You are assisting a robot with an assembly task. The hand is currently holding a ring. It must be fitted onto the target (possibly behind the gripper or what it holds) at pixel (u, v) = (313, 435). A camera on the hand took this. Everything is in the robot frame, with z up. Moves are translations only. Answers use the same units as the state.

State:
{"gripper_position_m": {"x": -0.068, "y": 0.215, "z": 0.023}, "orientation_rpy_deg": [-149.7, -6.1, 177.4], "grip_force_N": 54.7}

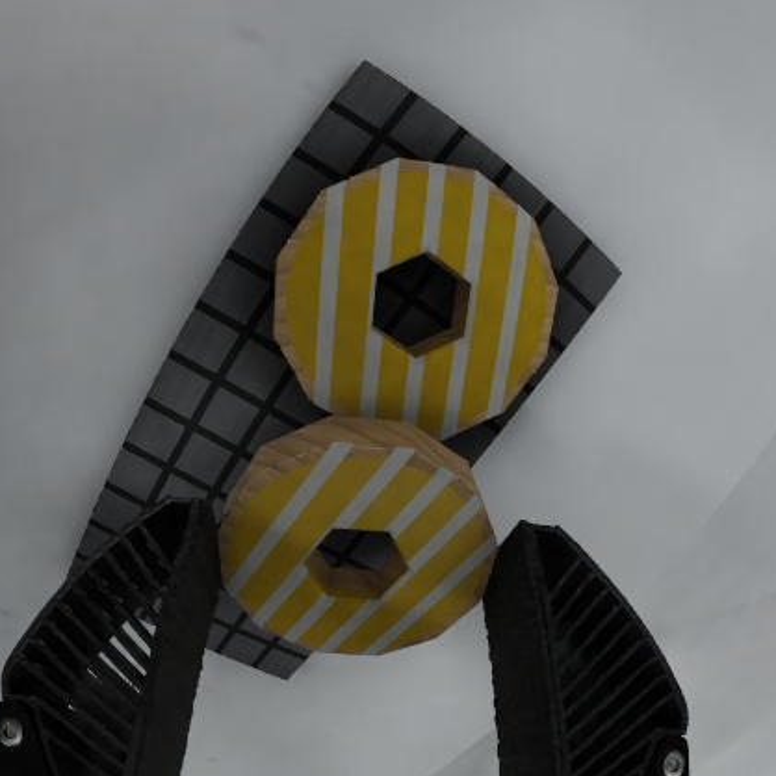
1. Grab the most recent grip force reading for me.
54.7 N

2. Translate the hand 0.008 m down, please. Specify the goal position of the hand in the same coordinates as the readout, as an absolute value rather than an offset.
{"x": -0.068, "y": 0.215, "z": 0.015}
